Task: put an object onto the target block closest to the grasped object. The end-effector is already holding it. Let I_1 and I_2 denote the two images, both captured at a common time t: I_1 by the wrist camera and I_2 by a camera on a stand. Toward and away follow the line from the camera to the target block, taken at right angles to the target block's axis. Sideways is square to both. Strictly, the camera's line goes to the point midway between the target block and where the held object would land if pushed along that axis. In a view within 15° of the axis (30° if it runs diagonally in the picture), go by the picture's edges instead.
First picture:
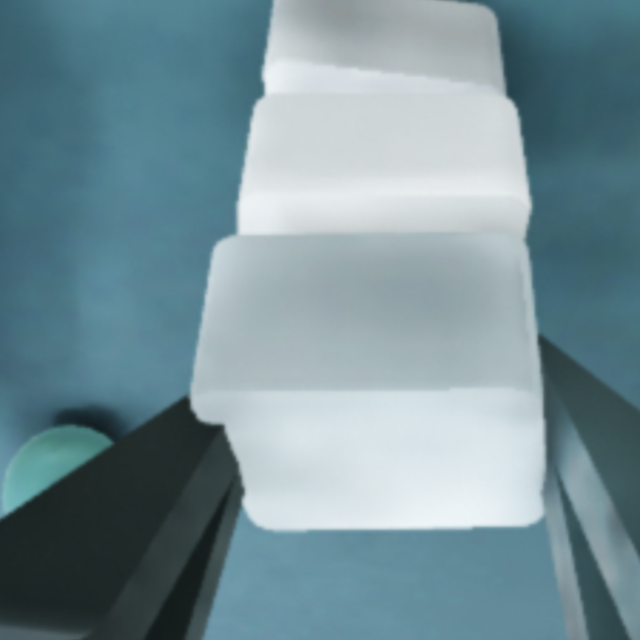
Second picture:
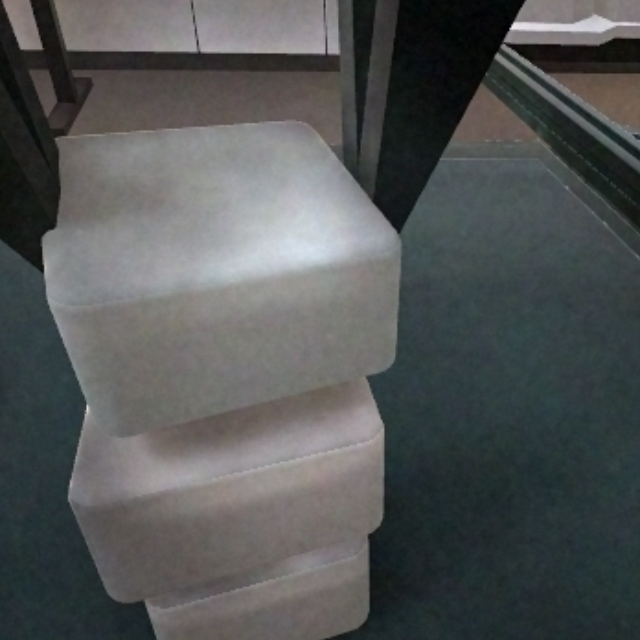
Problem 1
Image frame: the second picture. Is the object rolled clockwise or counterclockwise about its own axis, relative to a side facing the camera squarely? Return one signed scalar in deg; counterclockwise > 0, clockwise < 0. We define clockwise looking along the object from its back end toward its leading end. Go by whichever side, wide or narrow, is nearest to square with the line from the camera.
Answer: 7.1
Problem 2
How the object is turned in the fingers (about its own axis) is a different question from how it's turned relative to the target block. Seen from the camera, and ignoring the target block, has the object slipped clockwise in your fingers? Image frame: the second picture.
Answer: No
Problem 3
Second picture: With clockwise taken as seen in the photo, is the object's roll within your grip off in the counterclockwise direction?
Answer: Yes
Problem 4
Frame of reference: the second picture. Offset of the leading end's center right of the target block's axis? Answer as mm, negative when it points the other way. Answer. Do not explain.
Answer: 1.6
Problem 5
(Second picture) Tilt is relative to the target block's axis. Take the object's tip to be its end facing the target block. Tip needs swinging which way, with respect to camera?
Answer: Toward the camera.
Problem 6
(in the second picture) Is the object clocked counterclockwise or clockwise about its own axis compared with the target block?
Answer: counterclockwise
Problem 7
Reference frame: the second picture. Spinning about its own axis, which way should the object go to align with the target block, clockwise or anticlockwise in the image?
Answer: It should go clockwise.
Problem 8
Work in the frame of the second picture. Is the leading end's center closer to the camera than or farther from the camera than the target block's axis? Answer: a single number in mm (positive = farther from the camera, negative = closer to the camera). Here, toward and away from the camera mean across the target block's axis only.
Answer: 5.4
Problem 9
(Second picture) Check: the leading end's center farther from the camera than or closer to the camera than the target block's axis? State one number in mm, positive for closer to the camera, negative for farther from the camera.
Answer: -5.4
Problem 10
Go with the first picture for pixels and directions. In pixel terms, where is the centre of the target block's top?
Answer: (374, 290)
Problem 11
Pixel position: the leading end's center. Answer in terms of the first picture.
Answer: (386, 312)
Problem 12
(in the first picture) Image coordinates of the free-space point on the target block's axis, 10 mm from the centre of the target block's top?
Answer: (373, 348)
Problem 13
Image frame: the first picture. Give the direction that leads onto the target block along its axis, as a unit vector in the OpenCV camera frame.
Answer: [-0.01, -0.65, 0.76]
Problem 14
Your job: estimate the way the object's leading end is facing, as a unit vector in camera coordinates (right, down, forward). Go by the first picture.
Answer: [0.01, -0.72, 0.69]
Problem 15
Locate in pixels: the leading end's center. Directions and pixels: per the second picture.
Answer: (230, 315)
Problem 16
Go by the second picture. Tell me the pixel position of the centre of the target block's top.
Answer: (229, 378)
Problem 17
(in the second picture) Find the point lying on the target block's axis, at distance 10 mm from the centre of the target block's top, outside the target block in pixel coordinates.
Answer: (220, 324)
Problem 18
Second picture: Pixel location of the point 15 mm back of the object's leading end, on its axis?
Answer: (216, 231)
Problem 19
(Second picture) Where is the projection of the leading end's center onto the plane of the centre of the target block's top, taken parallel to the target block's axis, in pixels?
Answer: (236, 356)
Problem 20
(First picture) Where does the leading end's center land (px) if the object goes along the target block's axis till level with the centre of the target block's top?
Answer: (386, 267)
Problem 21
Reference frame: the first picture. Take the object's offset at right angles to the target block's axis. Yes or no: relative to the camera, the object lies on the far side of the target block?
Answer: No
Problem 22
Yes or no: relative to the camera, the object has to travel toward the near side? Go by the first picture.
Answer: No
